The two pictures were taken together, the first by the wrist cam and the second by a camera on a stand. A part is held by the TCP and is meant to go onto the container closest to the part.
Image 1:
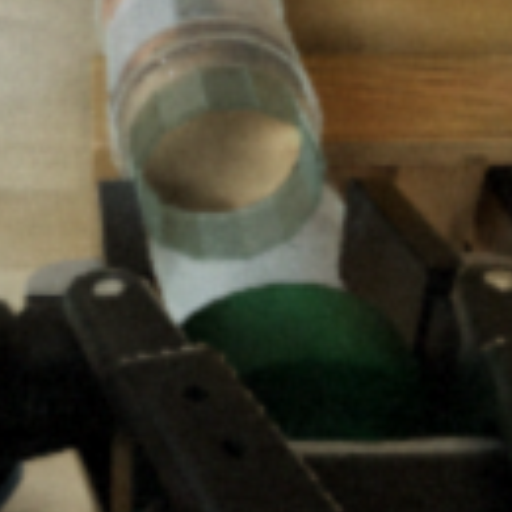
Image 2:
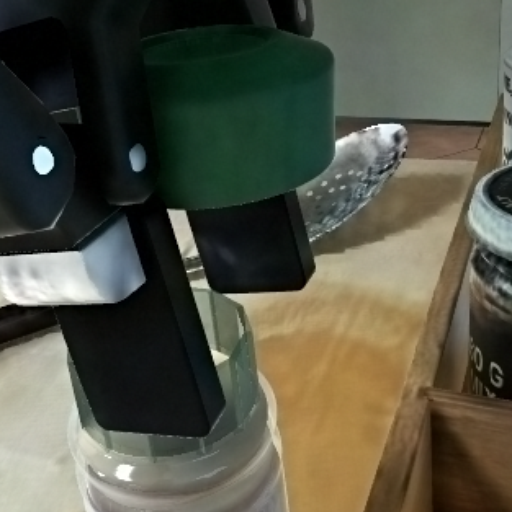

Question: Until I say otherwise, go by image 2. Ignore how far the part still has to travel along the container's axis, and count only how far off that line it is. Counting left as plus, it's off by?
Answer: -14 mm
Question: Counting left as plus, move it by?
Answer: 14 mm
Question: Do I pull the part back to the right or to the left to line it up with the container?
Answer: left
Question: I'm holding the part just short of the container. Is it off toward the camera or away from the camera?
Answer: It's off toward the camera.
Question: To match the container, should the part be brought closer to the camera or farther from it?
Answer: Farther
